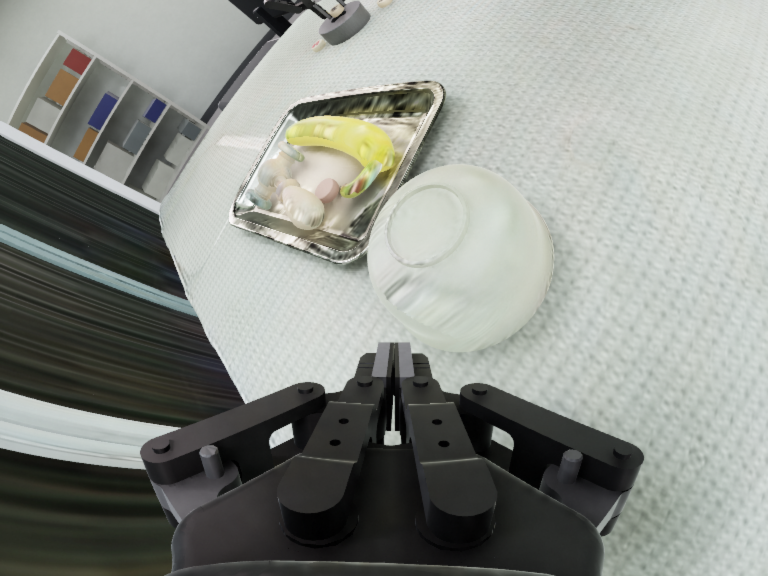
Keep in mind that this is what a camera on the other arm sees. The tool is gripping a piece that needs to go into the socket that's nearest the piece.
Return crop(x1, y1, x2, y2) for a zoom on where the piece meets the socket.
crop(280, 0, 380, 100)
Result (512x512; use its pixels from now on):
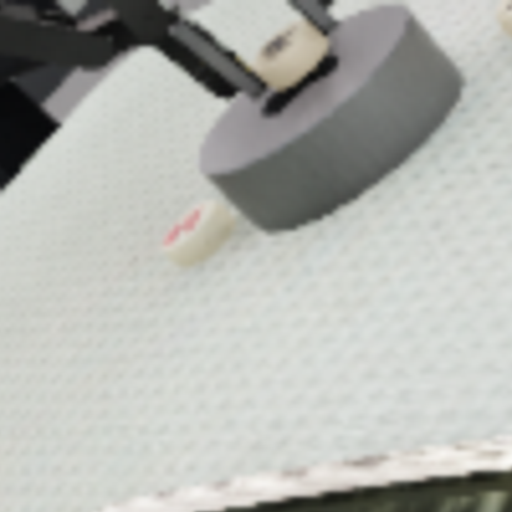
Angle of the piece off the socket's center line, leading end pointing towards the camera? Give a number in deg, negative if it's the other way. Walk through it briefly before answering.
If it were straight, the piece would be seen about 74° from end-on
It's seen about 71° from end-on
Its rear end leans 74 - 71 = 3° towards the camera, so its leading end points away from the camera
=> -3
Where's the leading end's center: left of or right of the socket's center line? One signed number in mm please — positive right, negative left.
4.8
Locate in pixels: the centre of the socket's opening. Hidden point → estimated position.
(300, 85)
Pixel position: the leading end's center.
(301, 64)
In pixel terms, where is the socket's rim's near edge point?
(309, 95)
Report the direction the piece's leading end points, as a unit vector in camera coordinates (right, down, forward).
[0.61, 0.24, 0.76]
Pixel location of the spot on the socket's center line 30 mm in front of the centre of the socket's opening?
(239, 21)
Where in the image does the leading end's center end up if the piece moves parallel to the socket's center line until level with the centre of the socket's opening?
(310, 73)
